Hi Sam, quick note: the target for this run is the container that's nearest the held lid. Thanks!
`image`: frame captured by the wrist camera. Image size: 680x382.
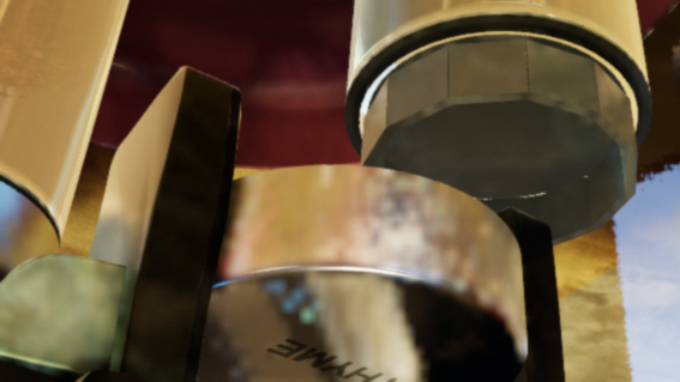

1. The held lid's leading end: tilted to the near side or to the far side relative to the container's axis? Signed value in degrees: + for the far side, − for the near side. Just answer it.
-1
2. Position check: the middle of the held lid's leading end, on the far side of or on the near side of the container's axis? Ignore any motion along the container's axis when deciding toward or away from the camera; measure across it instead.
near side
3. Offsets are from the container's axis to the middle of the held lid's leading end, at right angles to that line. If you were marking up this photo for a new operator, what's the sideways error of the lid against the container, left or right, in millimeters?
Left, 20 mm
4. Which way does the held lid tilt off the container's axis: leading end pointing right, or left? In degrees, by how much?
left, 1°
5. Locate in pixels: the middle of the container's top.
[500, 182]
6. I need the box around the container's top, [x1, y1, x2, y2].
[360, 91, 637, 253]
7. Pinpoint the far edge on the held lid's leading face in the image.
[351, 346]
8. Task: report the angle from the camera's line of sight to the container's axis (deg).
55°
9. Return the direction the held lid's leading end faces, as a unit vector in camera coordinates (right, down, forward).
[-0.03, -0.79, 0.62]
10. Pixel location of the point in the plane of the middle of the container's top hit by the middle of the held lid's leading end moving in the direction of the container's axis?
[351, 163]
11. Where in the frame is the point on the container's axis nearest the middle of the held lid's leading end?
[503, 284]
